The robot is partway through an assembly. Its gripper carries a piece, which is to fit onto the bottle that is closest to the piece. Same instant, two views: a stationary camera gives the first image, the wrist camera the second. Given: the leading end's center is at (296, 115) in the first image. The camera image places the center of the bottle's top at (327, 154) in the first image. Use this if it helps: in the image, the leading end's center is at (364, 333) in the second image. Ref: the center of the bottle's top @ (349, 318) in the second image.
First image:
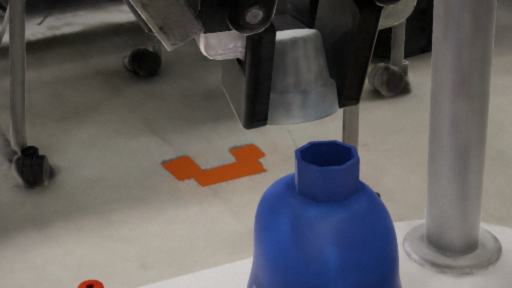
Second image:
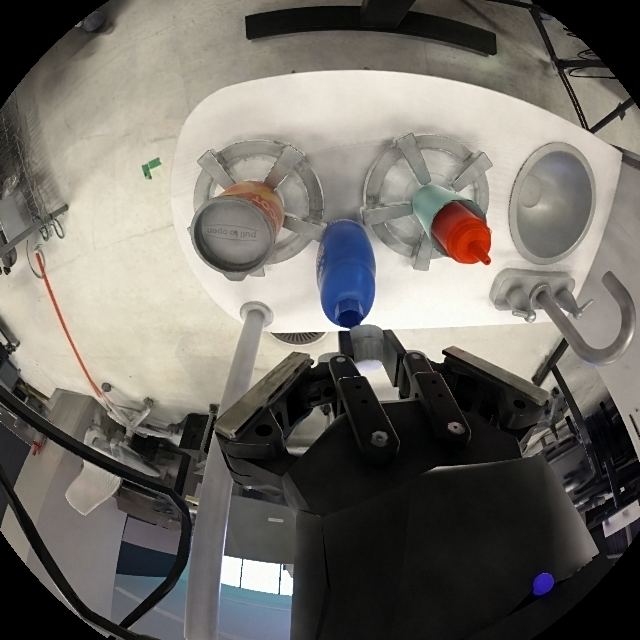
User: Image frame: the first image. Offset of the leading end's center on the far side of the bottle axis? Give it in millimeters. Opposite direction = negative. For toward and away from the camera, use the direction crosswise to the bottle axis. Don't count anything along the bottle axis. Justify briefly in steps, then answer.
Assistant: The first image: leading end at (296, 115), bottle at (327, 154)
The second image: leading end at (364, 333), bottle at (349, 318)
Let g be the gap along the axis, d the offset away from the first image's camera, and s the offset to the right in the first image
s ≈ -9.0 mm
In the first image it looks 11.0 mm out along the axis: 0.89 g + 0.46 d + 0.01 s = 11.0
In the second image it looks 9.2 mm across the axis (right is positive): -0.51 d - 0.86 s = 9.2
Solving: g = 13.9 mm, d = -2.9 mm
Answer: -2.9
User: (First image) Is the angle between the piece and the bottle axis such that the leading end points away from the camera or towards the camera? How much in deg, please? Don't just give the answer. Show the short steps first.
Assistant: If it were straight, the piece would be seen about 65° from end-on
It's seen about 78° from end-on
Its back end leans 78 - 65 = 13° away from the camera, so its leading end points towards the camera
Answer: towards, 13 degrees
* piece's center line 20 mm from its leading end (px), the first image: (286, 46)
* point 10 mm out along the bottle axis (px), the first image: (327, 123)
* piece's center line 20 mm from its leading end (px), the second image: (367, 361)
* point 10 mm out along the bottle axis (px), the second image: (350, 328)
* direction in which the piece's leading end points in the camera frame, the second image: [-0.01, -0.83, 0.56]
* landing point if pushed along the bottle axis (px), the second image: (362, 320)
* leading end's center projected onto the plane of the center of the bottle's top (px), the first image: (296, 158)
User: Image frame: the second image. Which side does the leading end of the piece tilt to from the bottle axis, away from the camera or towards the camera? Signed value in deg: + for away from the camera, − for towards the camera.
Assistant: -15
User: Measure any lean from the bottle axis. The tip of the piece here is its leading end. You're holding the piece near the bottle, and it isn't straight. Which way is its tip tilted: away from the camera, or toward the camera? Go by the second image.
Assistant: toward
